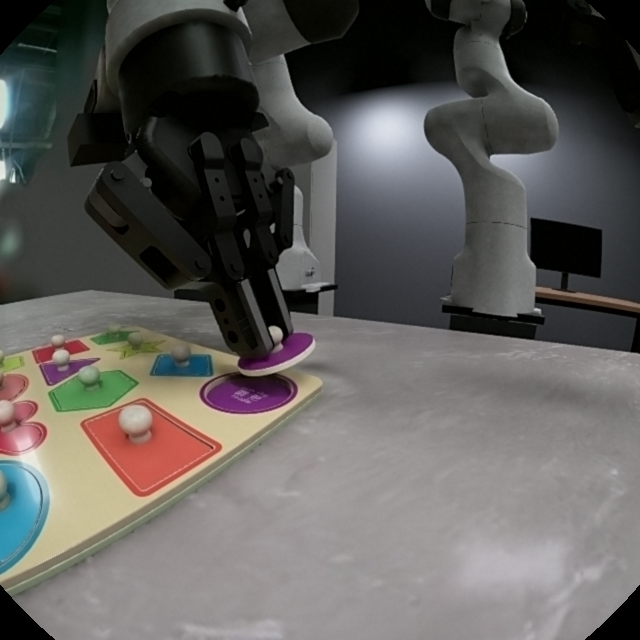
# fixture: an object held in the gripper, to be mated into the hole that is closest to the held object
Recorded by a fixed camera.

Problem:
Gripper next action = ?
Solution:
Swing the object's top 18 deg to the right, pivoting on its lower end. Shift the object 1.54 cm to the left and 1.29 cm nearer to the camera. Then push it straight in.
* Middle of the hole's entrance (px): x=248, y=389
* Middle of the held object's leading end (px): x=276, y=355
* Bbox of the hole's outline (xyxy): [205, 372, 291, 411]
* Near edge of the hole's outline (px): x=247, y=411
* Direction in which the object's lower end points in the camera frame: [0.28, 0.92, 0.28]
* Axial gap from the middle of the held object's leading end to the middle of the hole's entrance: 1.30 cm
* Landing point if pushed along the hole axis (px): x=277, y=377
